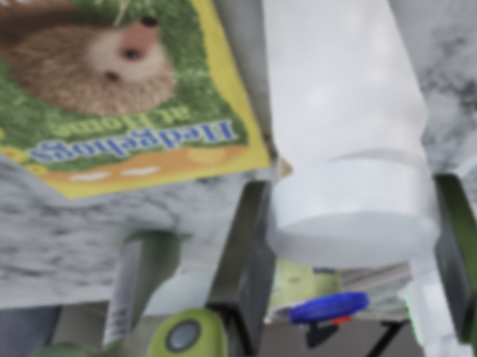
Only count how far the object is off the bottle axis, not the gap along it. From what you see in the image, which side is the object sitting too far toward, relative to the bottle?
The left

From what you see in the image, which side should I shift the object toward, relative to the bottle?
The right

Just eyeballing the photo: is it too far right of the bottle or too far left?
It's too far left.

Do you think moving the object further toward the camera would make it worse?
Yes

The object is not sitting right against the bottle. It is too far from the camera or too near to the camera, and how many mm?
Too near to the camera, by 5 mm.

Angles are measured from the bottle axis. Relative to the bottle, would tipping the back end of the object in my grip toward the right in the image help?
Yes
